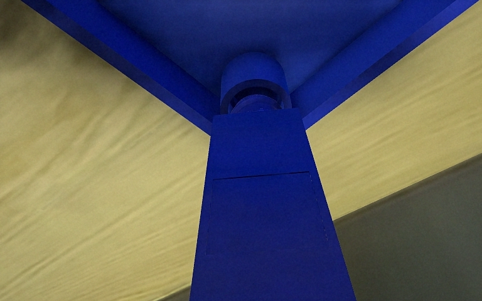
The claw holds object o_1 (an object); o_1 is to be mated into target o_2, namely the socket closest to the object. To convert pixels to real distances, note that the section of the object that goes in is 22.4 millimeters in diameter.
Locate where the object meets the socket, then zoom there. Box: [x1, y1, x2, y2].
[90, 0, 380, 290]
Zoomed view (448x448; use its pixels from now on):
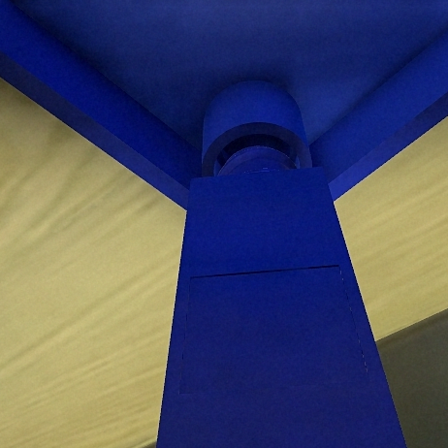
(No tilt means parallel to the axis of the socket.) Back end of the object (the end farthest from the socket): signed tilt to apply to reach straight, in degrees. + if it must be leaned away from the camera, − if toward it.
7°
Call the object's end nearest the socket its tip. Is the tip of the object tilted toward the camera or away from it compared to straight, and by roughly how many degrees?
Away from the camera, 7°
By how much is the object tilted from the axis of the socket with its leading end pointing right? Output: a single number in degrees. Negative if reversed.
0
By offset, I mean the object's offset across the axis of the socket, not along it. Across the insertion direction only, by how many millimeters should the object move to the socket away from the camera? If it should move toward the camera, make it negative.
+2.2 mm
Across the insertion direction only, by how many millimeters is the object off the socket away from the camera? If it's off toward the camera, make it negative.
-2.2 mm
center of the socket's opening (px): (256, 171)
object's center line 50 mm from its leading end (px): (267, 295)
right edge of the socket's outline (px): (300, 167)
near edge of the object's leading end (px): (254, 144)
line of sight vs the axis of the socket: 34°
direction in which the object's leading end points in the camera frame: [0.00, -0.55, 0.84]
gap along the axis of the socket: 7.0 mm
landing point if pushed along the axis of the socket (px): (256, 164)
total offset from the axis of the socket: 2.2 mm
